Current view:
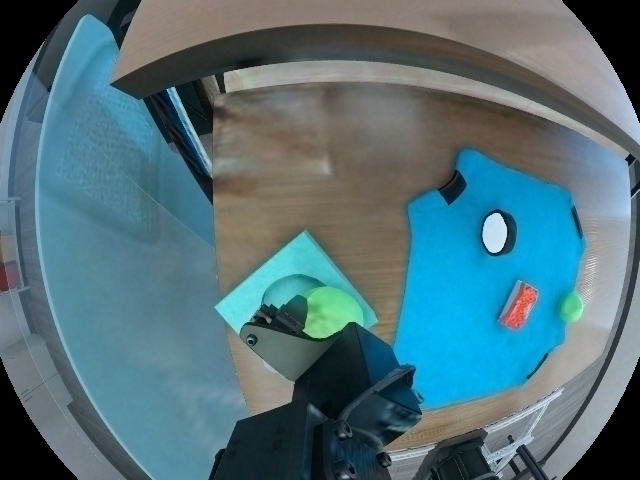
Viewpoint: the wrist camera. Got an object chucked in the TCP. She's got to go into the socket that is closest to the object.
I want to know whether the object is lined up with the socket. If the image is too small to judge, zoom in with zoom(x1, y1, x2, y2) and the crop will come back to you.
zoom(220, 180, 430, 390)
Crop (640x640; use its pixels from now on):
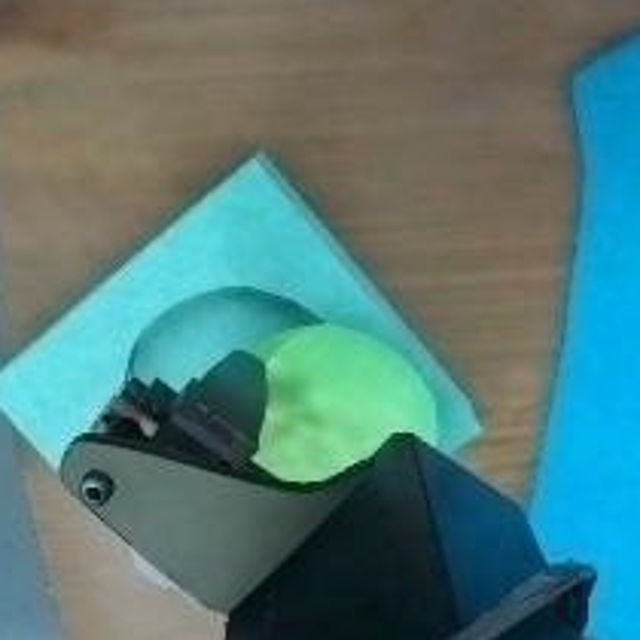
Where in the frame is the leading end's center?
(317, 435)
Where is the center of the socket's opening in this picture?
(239, 406)
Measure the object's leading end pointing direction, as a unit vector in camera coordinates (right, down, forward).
[0.02, -0.10, 0.99]
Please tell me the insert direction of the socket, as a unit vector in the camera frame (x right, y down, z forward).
[0.03, -0.13, 0.99]
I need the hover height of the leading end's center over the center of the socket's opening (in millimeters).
3
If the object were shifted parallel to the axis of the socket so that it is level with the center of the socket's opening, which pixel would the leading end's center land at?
(317, 431)
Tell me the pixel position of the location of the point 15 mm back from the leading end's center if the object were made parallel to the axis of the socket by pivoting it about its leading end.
(316, 462)
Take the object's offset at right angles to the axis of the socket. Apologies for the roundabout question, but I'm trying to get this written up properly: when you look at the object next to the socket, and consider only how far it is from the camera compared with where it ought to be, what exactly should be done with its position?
Move it closer to the camera
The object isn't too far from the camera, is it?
Yes, it is.
